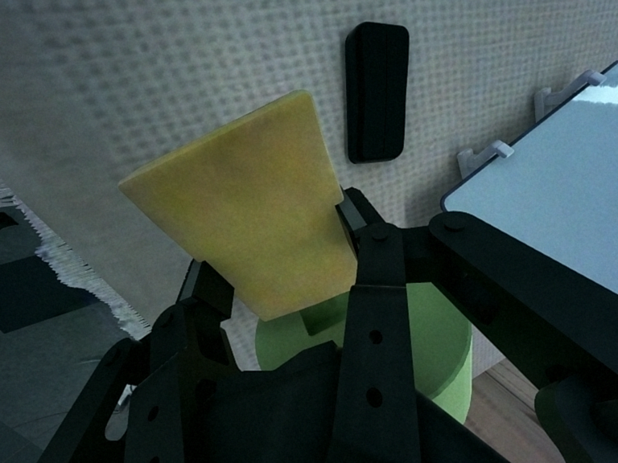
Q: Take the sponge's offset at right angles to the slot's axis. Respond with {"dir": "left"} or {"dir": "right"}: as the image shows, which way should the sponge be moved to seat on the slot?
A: {"dir": "right"}

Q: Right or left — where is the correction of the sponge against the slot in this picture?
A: Right

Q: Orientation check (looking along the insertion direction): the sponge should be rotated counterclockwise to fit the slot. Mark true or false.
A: True

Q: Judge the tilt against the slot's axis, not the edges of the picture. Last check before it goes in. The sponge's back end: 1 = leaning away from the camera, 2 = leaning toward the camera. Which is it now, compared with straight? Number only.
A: 2

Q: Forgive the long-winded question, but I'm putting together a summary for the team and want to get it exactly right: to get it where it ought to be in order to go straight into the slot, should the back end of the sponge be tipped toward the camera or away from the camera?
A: Away

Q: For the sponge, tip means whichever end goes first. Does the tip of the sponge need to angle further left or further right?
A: Further left

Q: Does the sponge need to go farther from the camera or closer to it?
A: Farther from the camera, by 5.8 mm.
